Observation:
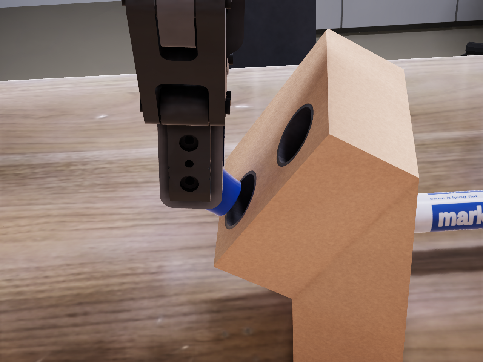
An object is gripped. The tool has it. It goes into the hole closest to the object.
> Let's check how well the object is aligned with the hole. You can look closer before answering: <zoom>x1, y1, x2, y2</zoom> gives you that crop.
<zoom>180, 160, 290, 270</zoom>
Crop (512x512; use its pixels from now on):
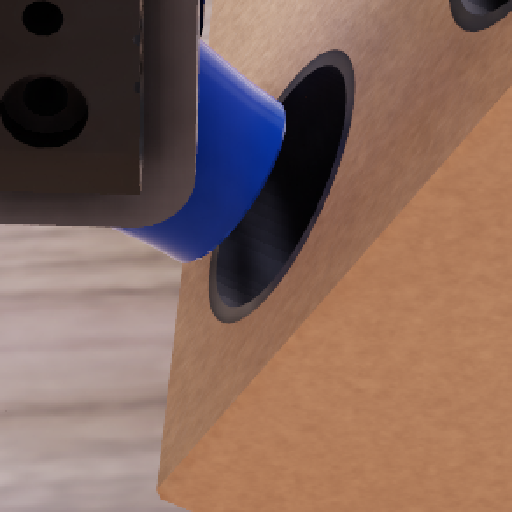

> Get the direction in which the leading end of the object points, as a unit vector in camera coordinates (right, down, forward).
[0.80, 0.51, 0.31]

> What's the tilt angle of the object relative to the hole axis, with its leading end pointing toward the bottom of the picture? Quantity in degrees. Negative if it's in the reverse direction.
8

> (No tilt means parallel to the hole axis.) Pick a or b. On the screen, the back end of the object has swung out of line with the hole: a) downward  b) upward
b

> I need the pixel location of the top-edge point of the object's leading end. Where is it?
(281, 102)

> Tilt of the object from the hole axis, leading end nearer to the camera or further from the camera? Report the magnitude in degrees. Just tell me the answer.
1° further

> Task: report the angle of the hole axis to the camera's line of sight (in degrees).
72

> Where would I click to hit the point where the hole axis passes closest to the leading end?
(251, 172)

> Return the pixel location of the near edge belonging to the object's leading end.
(259, 196)

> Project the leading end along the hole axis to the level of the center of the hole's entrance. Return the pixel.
(260, 196)

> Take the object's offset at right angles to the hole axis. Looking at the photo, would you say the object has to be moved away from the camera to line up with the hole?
No

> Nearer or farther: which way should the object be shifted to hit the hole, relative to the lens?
Nearer

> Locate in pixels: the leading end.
(232, 183)

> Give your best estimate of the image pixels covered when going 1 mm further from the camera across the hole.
3.9

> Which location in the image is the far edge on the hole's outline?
(243, 169)

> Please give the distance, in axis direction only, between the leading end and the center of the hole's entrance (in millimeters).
2.7

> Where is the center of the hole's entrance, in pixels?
(280, 185)

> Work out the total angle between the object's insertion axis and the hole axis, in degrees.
8
